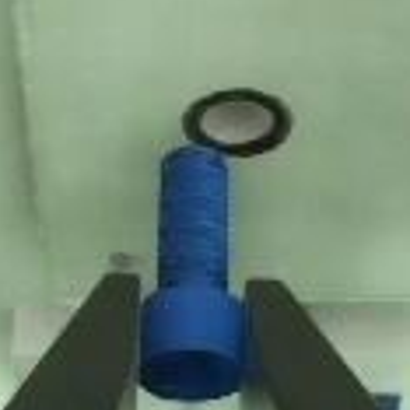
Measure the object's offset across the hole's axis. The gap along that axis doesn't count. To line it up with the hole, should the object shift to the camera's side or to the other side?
the camera's side

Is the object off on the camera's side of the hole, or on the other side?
the other side

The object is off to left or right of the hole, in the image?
Left

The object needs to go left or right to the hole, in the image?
Right

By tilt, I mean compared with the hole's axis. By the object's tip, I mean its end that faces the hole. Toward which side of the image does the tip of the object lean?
Right
